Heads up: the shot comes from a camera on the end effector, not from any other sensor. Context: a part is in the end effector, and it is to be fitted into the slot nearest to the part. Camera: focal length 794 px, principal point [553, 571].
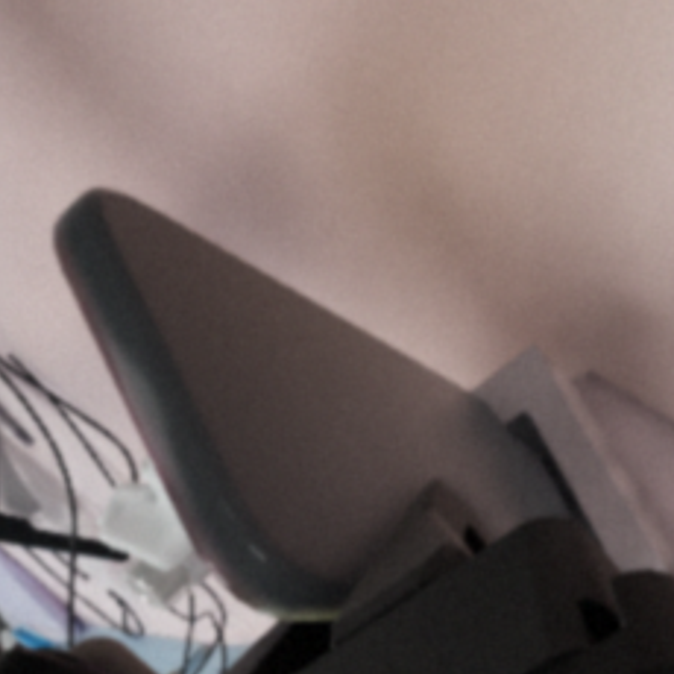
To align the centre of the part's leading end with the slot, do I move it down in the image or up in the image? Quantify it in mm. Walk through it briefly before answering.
Leading end at [535, 503], slot at [560, 505]
Gap along the axis ≈ 6.2 mm
Pushed straight in, it lands at [542, 508]
Its miss has a component of 1.1 px down in the image
Scale that way ≈ 2.79 px/mm
Offset = 1.1 / 2.79 = 0.4 mm
Final answer: 0.4 mm up
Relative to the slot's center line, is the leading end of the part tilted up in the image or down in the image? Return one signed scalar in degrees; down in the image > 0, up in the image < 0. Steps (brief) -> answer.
Leading end at [535, 503]
50 mm back along its center line: [474, 484]
If it were straight, that would be at [461, 456]
The difference has a component of 28.6 px down in the image
At about 3.39 px/mm, that's 28.6 / 3.39 = 8.4 mm
Its back end leans asin(8.4 / 50) = 10° that way, so its leading end points up in the image
Final answer: -10
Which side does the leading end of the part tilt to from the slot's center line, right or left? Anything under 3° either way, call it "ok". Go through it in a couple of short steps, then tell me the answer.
Leading end at [535, 503]
50 mm back along its center line: [474, 484]
If it were straight, that would be at [461, 456]
The difference has a component of 12.4 px right
At about 3.15 px/mm, that's 12.4 / 3.15 = 3.9 mm
Its back end leans asin(3.9 / 50) = 4° that way, so its leading end points left
Final answer: left
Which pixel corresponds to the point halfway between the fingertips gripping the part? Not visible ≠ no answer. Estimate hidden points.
[428, 515]
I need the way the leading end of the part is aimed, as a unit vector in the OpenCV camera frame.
[0.32, 0.03, 0.95]
